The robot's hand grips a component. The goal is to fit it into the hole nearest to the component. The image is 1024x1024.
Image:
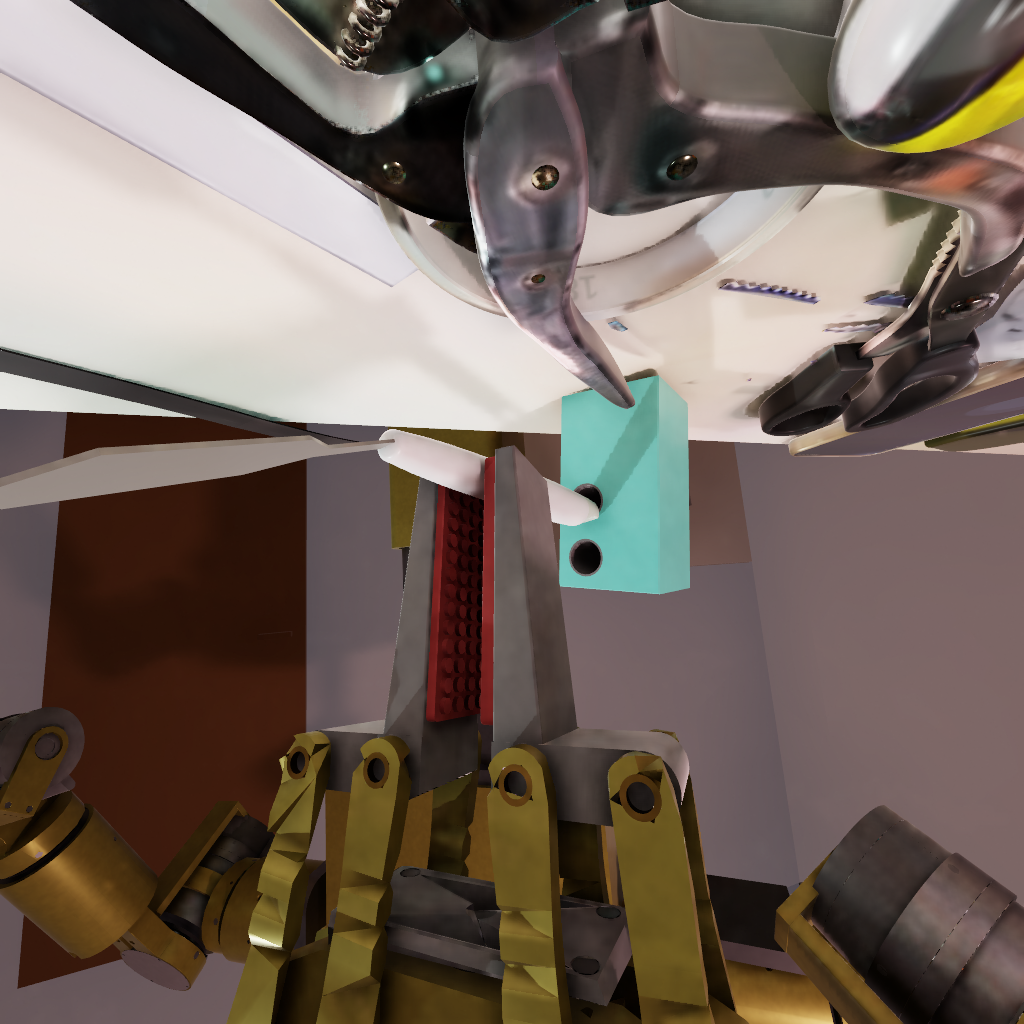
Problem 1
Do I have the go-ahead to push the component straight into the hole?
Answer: No. Swing the component's rear end 3° toward the bottom of the picture and 12° away from the viewer, pivoting on its leading end. Move the component 5.8 mm toward the top of the picture and 3.0 mm away from the viewer. Then guide it straight in.
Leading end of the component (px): [588, 514]
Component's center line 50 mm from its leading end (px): [552, 502]
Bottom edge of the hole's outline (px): [582, 517]
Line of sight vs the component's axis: 16°
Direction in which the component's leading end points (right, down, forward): [0.42, 0.09, 0.90]

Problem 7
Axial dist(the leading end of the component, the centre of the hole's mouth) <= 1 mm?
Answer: Yes
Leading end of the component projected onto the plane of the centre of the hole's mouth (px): [589, 514]
